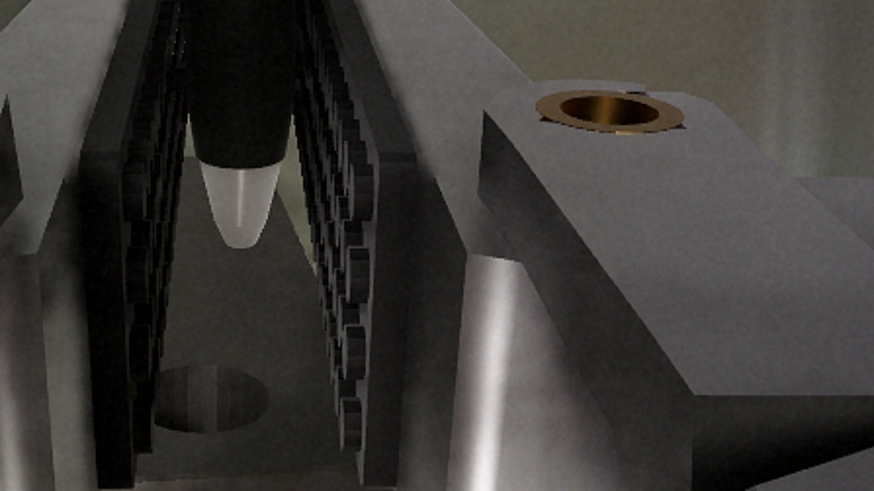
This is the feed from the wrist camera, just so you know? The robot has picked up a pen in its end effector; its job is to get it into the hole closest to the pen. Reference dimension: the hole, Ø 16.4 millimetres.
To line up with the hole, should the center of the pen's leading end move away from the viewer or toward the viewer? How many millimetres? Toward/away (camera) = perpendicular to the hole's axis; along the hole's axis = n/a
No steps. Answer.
Away, 3 mm
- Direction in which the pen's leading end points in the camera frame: [-0.01, 0.90, 0.43]
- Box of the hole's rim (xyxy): [132, 365, 271, 433]
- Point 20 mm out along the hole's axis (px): (203, 241)
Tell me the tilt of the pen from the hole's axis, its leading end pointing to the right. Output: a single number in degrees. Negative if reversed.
1
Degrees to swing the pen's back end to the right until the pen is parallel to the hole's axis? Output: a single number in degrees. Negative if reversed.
1
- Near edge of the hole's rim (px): (200, 433)
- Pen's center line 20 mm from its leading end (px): (240, 62)
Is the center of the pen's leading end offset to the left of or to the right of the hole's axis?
Right
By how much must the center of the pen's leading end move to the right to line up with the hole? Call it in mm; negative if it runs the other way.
-4
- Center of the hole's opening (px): (201, 397)
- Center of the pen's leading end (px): (240, 243)
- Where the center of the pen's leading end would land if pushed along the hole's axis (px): (237, 408)
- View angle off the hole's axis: 61 degrees
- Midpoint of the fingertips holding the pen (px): (240, 29)
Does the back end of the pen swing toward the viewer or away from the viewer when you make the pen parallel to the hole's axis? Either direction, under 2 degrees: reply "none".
none
